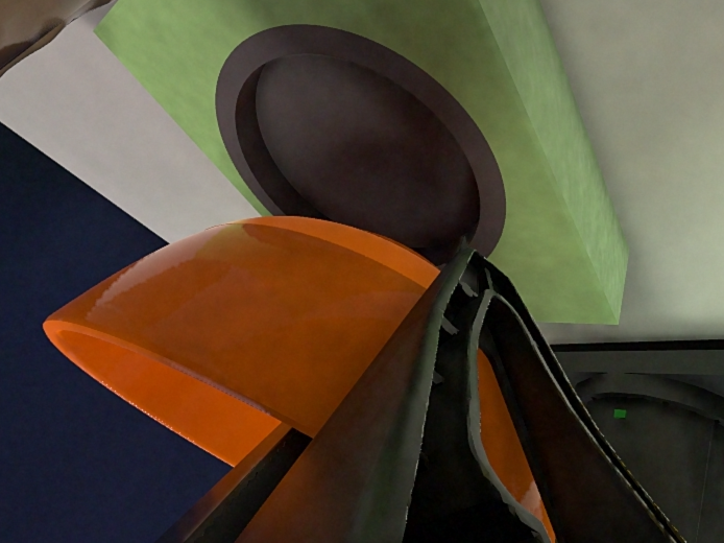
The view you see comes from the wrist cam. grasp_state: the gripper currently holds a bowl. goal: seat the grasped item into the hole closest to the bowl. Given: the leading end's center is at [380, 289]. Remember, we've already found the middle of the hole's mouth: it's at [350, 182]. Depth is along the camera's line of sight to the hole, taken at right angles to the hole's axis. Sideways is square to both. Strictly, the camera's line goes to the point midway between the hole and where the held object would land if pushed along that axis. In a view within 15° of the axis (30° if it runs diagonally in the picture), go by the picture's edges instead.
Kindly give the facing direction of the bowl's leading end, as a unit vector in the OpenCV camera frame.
[0.40, -0.72, 0.56]
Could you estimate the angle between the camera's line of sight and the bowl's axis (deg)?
61.2
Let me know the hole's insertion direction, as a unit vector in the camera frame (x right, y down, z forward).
[0.41, -0.72, 0.56]
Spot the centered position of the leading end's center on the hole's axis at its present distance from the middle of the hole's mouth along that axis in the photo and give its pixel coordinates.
[312, 235]
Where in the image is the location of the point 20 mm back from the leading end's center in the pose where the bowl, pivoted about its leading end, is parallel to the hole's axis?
[349, 346]
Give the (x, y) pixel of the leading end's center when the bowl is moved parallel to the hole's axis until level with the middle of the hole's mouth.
[410, 234]
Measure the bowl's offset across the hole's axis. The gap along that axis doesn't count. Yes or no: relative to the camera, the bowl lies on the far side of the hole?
Yes
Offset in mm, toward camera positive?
-6.5 mm
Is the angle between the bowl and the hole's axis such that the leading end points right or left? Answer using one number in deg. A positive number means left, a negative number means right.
0.8
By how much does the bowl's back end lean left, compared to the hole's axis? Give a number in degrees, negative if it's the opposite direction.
-0.8
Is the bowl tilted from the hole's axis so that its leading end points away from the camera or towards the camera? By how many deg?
0.4 degrees away
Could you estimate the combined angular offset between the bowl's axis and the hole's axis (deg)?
0.9
